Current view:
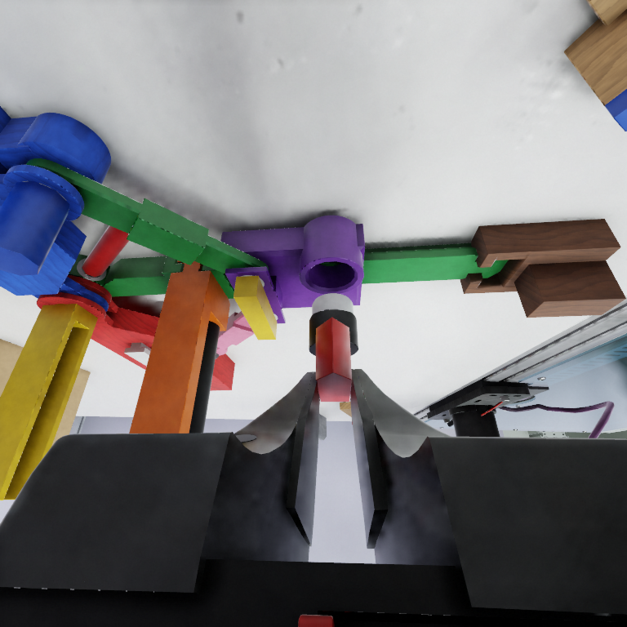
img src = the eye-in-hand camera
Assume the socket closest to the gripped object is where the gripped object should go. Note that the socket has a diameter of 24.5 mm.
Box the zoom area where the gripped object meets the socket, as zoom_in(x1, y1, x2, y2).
zoom_in(240, 270, 420, 450)
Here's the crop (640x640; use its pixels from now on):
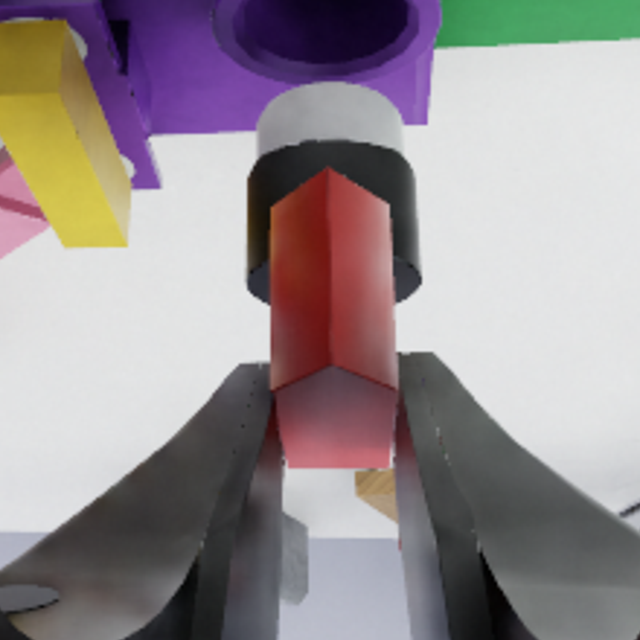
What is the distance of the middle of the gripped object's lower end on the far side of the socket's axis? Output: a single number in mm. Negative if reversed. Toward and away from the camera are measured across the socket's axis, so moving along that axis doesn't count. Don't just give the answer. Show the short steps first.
Leading end at [329, 115], socket at [326, 27]
Gap along the axis ≈ 13.0 mm
Pushed straight in, it lands at [327, 40]
Its miss has a component of 13.9 px further from the camera
Scale that way ≈ 3.8 px/mm
Offset = 13.9 / 3.8 = 3.7 mm
=> 3.7
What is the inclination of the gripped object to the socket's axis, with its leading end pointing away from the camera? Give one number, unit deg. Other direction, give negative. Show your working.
If it were straight, the gripped object would be seen about 60° from end-on
It's seen about 60° from end-on
Its rear end leans 60 - 60 = 0°
=> 0
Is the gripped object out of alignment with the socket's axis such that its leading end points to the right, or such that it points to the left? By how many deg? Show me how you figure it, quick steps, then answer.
Leading end at [329, 115]
30 mm back along its center line: [333, 309]
If it were straight, that would be at [335, 309]
The difference has a component of 1.1 px to the left
At about 7.53 px/mm, that's 1.1 / 7.53 = 0.1 mm
Its rear end leans asin(0.1 / 30) = 0° that way
=> 0 degrees
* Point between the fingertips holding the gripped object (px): [333, 328]
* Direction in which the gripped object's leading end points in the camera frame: [0.01, -0.88, 0.47]
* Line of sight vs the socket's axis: 55 degrees
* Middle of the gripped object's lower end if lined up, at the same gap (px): [328, 102]
